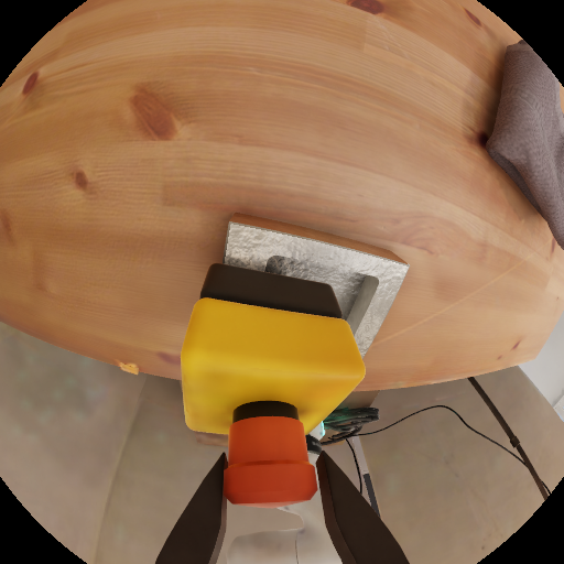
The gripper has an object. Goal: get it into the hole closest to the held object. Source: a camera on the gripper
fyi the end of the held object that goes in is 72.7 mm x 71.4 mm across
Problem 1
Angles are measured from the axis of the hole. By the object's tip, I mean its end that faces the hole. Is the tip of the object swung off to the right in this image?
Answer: Yes.

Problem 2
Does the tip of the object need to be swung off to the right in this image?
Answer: No.

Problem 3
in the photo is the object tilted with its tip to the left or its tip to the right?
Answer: right

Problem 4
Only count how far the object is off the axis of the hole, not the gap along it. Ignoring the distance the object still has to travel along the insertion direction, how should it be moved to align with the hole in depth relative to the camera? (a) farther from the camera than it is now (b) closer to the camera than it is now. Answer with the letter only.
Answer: a

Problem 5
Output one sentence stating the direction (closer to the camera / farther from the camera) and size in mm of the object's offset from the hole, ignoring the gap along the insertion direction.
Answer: The object is 11.8 mm closer to the camera.

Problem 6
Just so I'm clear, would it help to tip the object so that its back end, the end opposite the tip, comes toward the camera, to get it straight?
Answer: Yes

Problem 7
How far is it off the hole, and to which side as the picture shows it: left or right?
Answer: 33.3 mm to the left

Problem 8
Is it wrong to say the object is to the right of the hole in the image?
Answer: Yes

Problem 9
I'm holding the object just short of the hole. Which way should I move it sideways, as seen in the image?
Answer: Right.
